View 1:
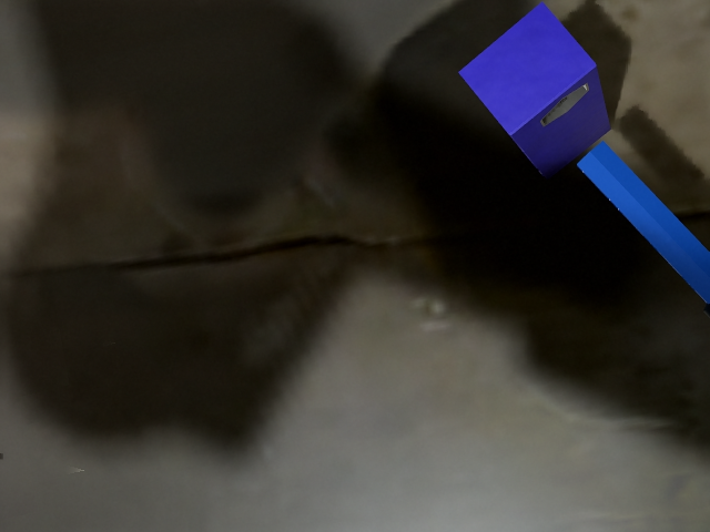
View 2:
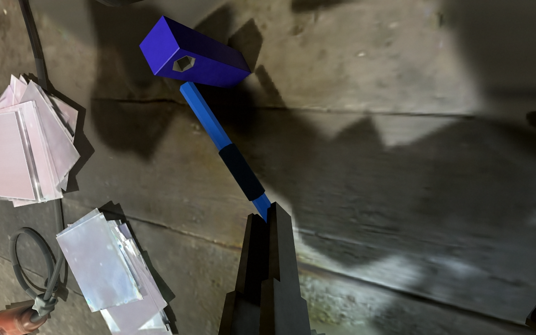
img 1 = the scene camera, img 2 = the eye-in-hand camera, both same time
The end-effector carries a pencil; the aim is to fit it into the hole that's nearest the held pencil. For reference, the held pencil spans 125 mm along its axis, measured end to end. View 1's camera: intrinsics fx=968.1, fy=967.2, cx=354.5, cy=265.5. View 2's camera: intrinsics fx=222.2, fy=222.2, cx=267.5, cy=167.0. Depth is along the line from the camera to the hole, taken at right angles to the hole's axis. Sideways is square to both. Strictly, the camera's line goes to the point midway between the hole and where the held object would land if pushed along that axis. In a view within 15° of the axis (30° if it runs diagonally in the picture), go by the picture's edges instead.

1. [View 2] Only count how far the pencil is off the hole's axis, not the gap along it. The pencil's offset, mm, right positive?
-4.9 mm
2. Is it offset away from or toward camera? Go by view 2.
Toward
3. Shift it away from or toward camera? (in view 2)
Away
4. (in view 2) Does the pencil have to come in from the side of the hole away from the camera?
No
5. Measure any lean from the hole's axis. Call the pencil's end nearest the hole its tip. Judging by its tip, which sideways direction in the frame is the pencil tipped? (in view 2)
Left
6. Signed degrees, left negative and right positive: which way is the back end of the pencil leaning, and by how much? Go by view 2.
+6°
